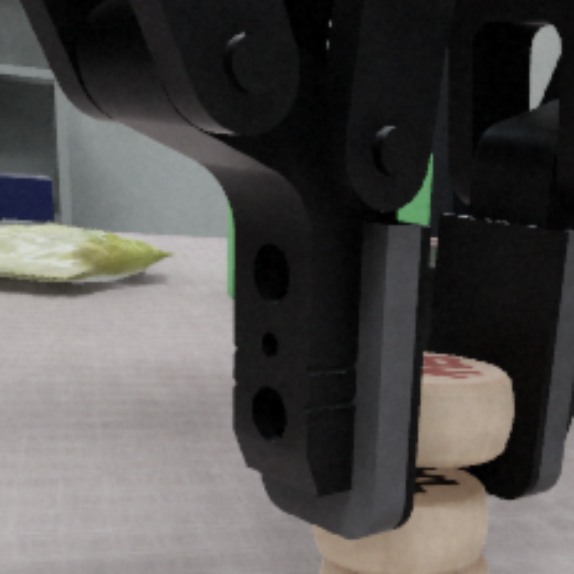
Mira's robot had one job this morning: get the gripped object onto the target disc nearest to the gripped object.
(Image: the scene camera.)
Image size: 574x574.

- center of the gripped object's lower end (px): (419, 445)
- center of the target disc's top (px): (402, 478)
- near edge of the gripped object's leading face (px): (418, 470)
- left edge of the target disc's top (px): (318, 472)
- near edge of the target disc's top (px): (400, 503)
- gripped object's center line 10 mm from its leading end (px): (424, 372)
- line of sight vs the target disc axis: 73.5 deg
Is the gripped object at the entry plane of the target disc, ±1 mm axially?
no
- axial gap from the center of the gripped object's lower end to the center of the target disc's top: 5.3 mm
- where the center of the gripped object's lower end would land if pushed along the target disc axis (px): (416, 482)
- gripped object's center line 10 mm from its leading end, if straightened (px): (423, 372)
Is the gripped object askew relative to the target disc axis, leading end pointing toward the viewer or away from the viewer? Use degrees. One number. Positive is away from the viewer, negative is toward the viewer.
0.8
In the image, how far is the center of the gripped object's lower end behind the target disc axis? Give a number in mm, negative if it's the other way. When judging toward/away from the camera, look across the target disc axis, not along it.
-1.5
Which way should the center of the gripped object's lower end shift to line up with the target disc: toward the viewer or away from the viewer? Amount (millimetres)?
away, 1.5 mm
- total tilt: 1.0 deg
